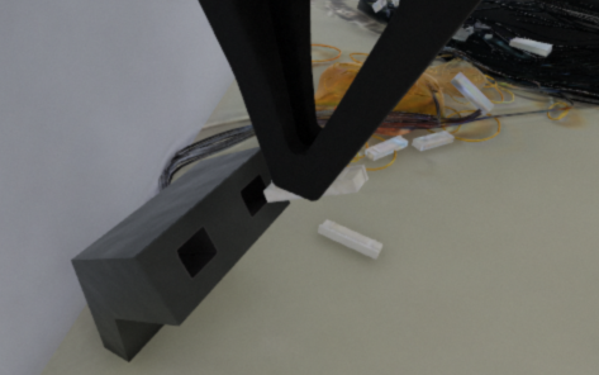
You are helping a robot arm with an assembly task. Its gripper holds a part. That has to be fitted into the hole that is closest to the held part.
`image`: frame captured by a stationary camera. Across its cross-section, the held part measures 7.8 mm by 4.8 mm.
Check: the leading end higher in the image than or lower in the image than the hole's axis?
Higher
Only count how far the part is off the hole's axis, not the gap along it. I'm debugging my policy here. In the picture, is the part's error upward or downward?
Upward
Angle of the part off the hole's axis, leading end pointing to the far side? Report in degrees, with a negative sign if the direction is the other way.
-3
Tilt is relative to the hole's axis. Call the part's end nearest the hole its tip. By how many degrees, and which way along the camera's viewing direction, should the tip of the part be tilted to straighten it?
3° away from the camera
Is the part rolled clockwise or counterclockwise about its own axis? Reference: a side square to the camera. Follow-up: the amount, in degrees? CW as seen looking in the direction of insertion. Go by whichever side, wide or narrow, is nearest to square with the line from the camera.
Counterclockwise, 23°
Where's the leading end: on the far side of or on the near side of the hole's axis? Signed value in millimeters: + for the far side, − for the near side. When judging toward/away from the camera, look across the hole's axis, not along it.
-3.7
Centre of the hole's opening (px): (255, 195)
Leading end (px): (269, 190)
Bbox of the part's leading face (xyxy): [261, 178, 277, 202]
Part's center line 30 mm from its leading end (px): (357, 178)
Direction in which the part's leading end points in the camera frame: [-0.81, 0.03, 0.58]
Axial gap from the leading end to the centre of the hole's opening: 9.1 mm
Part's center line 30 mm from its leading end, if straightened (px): (354, 177)
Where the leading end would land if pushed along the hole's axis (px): (248, 193)
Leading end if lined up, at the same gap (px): (277, 192)
